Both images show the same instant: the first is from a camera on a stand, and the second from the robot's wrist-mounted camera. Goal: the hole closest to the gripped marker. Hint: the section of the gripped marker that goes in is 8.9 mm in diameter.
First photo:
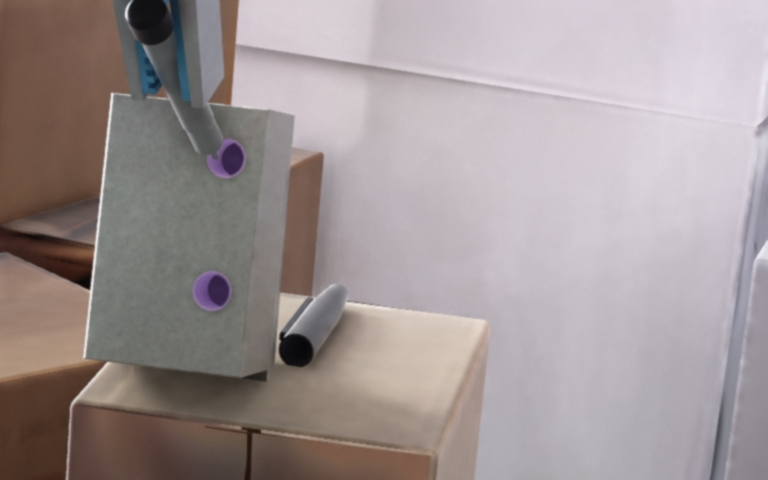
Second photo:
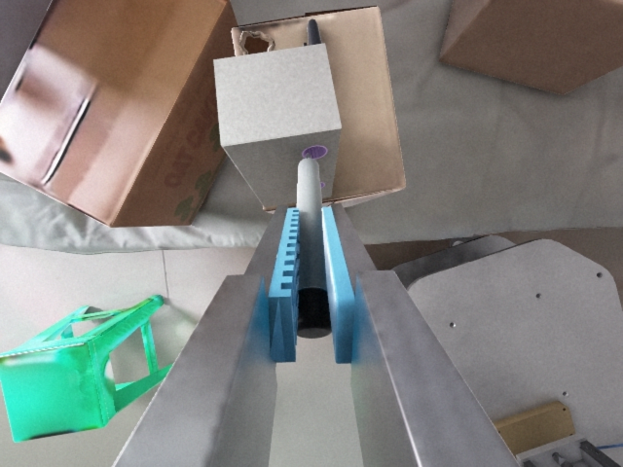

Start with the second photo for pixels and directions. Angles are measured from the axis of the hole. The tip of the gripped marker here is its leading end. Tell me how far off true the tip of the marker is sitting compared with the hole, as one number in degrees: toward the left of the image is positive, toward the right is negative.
-4°

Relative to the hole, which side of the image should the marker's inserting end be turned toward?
Left

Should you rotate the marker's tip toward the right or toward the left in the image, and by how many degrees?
Toward the left, 4°

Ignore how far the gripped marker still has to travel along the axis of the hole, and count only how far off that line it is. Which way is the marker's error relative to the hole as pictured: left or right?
Left

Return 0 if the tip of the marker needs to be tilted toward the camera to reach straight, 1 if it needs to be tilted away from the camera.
0

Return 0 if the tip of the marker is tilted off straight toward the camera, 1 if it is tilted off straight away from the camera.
1
